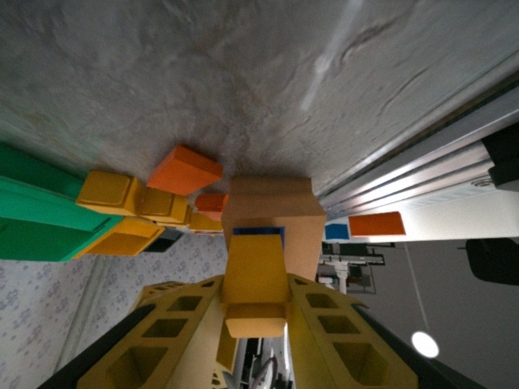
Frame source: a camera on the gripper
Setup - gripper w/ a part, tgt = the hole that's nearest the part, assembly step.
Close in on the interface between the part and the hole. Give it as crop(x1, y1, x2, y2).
crop(170, 200, 320, 350)
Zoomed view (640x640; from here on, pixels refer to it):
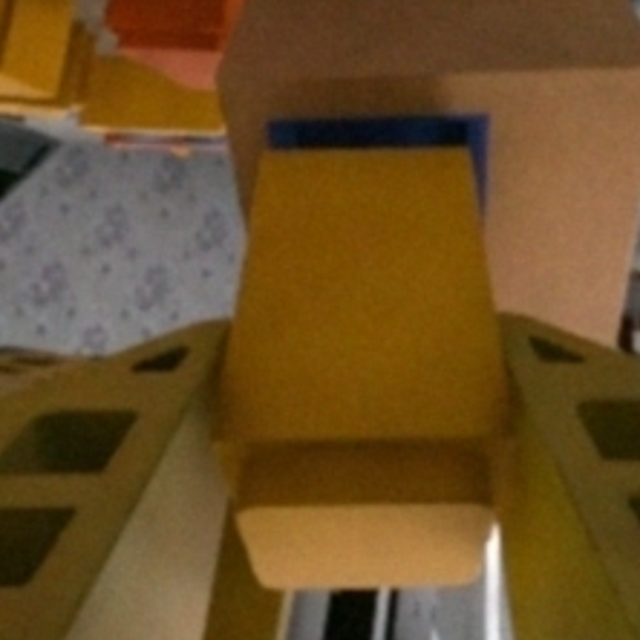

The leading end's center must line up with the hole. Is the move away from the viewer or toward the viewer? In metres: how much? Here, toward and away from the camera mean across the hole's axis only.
away, 0.0001 m

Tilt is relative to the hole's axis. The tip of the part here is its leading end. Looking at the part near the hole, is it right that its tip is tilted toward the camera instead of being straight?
Yes

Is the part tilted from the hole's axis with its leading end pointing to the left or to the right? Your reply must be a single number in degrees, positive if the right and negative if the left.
-1

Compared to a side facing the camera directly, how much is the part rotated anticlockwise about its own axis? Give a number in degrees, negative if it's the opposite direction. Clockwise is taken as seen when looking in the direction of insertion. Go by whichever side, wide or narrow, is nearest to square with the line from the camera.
1

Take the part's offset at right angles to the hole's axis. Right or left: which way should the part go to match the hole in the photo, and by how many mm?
Right, 2.3 mm

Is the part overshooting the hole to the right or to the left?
left

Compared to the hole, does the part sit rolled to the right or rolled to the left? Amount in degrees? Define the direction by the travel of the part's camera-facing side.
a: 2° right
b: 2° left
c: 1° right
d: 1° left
a

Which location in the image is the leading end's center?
(368, 214)

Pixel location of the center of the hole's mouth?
(382, 198)

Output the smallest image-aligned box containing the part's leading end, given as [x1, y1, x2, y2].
[261, 147, 469, 272]

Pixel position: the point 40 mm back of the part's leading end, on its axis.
(366, 514)

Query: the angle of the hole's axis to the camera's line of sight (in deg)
46°

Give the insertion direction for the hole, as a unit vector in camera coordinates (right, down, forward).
[0.01, -0.46, 0.89]

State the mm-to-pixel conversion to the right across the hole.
5.9

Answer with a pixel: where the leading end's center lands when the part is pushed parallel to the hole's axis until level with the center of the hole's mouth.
(368, 197)
